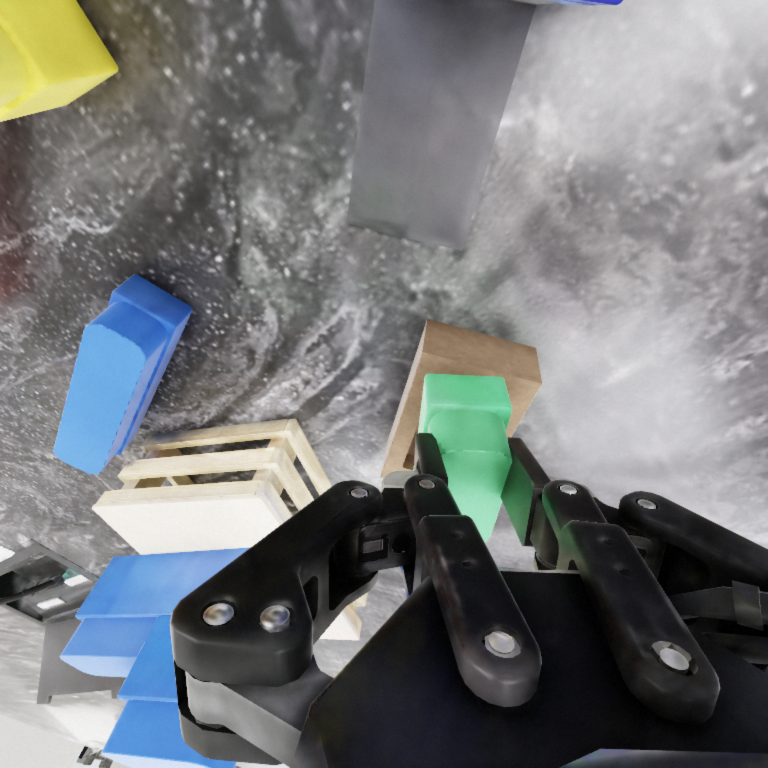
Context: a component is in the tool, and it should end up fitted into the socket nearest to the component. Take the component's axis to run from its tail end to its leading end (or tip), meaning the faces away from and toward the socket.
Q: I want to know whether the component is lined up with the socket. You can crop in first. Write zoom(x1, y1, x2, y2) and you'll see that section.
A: zoom(320, 260, 630, 570)
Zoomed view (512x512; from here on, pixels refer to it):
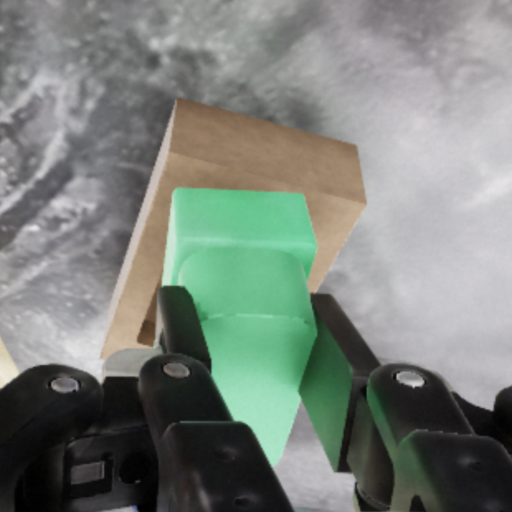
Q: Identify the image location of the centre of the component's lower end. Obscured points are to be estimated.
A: (221, 281)
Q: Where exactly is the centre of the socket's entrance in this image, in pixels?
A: (212, 290)
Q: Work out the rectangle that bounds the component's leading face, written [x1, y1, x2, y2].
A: [153, 186, 305, 359]
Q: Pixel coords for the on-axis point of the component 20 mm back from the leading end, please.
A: (228, 340)
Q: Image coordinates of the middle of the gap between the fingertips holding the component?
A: (240, 327)
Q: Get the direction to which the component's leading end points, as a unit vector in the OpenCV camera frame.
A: [0.03, -0.65, 0.76]
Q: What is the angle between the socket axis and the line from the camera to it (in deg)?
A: 45
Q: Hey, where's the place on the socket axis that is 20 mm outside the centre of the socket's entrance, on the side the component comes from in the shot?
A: (209, 341)
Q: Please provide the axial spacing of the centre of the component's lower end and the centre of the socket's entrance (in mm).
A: 15.5
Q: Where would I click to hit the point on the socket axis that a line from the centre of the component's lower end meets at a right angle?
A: (210, 329)
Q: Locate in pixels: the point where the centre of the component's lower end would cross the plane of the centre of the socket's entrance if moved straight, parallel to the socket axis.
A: (223, 242)
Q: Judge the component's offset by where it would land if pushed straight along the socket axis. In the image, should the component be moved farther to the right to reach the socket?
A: No
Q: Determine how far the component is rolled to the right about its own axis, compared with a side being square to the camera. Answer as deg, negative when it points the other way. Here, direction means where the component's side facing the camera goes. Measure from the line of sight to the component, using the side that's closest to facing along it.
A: 12
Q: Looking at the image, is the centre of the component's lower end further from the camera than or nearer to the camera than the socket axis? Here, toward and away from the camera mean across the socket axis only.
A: Nearer
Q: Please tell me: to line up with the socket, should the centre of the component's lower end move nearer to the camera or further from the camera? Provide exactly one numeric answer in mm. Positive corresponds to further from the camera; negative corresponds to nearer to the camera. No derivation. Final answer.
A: 19.1
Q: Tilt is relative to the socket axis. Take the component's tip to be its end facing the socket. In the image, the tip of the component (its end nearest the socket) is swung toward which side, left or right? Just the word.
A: left
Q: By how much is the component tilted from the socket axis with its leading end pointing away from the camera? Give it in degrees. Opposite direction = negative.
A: -1
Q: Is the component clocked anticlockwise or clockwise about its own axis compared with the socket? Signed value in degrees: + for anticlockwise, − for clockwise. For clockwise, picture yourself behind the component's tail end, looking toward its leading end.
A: 10
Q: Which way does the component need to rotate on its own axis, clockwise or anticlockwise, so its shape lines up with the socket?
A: Clockwise
